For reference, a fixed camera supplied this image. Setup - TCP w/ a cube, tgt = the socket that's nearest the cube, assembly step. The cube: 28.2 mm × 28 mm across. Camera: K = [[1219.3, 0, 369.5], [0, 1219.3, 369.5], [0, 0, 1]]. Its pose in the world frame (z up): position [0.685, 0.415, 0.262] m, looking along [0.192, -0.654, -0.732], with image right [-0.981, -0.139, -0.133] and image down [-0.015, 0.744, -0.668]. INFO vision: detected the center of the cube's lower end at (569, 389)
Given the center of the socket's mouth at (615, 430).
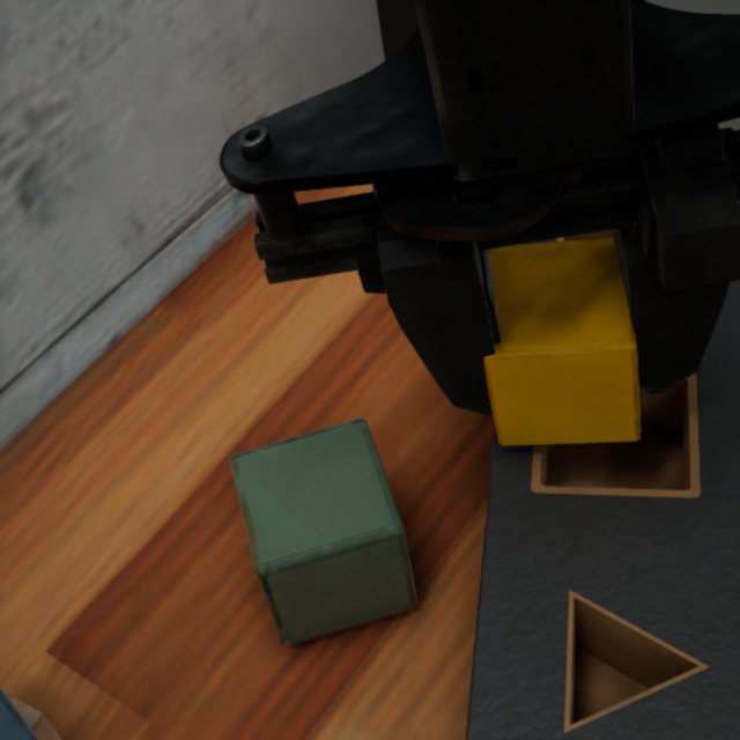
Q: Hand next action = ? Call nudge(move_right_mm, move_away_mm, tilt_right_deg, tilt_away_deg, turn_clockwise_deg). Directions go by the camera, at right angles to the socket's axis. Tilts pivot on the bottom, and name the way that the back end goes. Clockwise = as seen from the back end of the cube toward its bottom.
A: nudge(9.3, -7.3, 3, 4, 2)
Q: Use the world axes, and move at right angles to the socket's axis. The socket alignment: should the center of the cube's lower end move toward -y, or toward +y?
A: +y
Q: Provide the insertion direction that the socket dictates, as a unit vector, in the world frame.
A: [0.00, 0.00, -1.00]
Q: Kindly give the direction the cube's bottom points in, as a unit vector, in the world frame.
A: [-0.06, -0.07, -1.00]
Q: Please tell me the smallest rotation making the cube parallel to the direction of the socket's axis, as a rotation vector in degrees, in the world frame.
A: [4, -3, 0]
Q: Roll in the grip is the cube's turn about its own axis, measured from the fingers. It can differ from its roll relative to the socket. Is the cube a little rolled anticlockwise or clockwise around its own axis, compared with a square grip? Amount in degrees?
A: Clockwise, 7°
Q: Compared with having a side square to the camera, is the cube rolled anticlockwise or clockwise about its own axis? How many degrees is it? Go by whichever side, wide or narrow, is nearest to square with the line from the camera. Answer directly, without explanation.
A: Clockwise, 5°
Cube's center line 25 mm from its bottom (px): (559, 309)
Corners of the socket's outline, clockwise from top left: (546, 376), (687, 378), (692, 490), (540, 485)
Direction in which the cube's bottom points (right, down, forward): [0.20, 0.62, 0.76]
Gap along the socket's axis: 4.0 mm
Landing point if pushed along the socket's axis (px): (569, 402)
